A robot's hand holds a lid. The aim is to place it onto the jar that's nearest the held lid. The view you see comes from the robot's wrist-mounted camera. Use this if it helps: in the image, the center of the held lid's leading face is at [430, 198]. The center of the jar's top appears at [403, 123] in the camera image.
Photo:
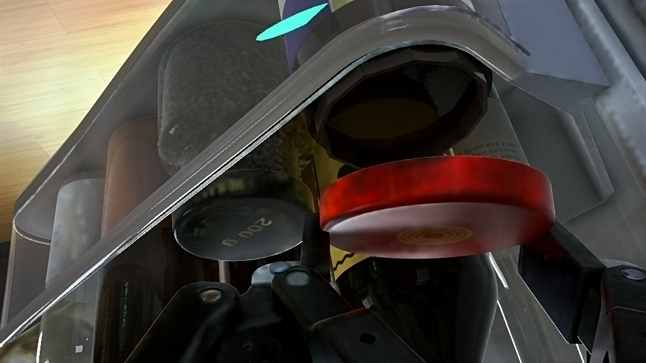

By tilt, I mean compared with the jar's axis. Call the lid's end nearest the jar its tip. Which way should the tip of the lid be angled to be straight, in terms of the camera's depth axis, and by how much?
Away from the camera, 8°

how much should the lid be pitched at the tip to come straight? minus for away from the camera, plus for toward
-8°
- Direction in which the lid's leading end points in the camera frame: [0.00, -0.94, 0.35]
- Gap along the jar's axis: 33.0 mm

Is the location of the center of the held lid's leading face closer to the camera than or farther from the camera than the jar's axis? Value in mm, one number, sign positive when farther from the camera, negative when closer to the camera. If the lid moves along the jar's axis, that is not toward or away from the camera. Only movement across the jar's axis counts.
-7.3
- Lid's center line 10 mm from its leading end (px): [433, 232]

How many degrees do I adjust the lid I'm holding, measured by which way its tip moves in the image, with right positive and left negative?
-12°

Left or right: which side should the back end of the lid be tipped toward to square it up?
Right
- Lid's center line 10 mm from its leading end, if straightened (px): [440, 229]
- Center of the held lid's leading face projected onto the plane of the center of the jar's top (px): [403, 109]
